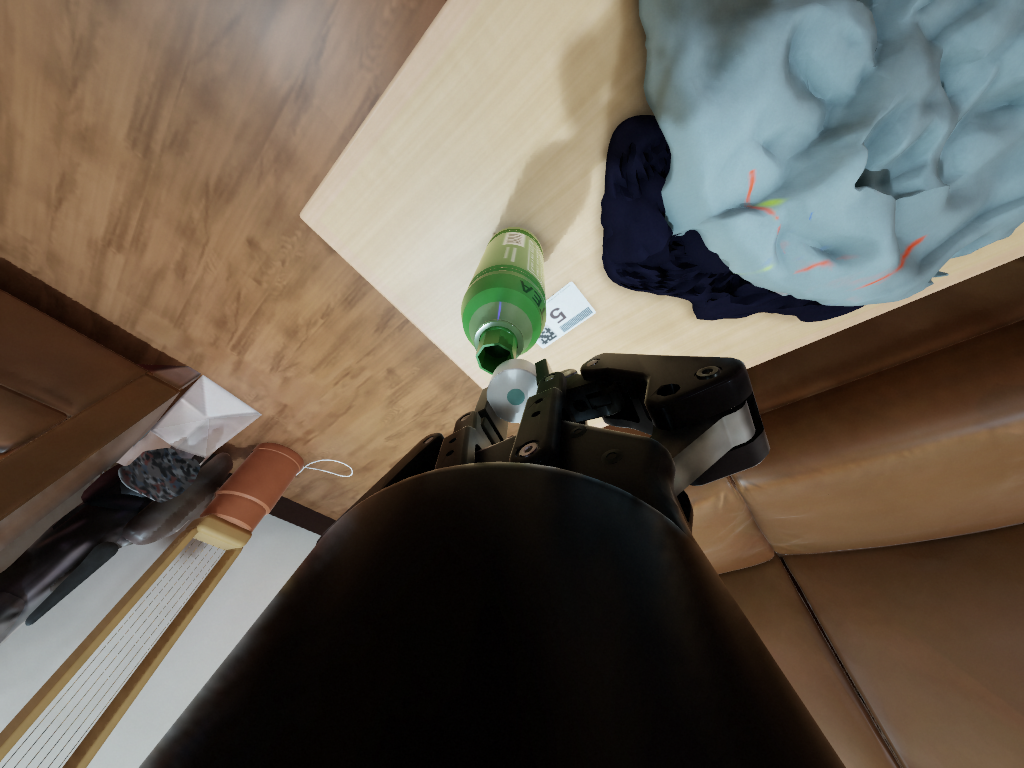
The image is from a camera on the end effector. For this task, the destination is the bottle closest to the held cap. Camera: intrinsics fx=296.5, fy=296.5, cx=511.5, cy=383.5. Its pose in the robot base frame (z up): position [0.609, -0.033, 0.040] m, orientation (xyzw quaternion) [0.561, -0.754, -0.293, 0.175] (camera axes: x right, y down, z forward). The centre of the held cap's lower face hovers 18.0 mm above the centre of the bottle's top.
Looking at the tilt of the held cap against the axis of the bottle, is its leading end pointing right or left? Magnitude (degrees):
Right, 2°

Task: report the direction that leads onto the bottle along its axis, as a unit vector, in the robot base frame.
[0.00, 0.00, -1.00]

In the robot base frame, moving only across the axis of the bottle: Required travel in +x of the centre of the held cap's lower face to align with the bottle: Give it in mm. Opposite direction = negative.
+7.6

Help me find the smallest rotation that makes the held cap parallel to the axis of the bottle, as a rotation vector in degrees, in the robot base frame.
[-7, -19, 0]

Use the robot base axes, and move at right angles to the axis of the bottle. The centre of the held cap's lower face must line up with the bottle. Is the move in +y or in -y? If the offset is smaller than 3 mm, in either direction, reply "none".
+y

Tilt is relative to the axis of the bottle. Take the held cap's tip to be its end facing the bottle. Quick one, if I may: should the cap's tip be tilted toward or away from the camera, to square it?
Toward

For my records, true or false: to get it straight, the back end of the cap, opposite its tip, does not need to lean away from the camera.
False

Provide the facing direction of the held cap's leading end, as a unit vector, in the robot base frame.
[-0.33, 0.12, -0.94]

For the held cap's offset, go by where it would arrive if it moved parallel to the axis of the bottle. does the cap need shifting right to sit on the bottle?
no

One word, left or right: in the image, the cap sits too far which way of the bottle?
right

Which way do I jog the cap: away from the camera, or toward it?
toward

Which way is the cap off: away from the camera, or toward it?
away

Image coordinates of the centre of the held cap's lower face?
[517, 383]

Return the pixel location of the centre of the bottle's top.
[495, 359]

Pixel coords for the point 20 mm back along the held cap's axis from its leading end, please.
[515, 396]

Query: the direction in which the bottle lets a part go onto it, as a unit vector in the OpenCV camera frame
[0.06, -0.64, 0.77]

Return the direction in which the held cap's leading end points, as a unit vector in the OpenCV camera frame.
[0.05, -0.33, 0.94]

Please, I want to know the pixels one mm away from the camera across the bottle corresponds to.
1.3

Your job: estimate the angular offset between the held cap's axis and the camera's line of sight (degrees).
19°

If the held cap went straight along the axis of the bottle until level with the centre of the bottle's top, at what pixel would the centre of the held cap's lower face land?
[518, 365]

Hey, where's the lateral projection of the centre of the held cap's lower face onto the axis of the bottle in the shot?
[492, 378]

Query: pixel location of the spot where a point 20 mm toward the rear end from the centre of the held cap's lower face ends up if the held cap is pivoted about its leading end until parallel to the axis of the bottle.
[515, 408]
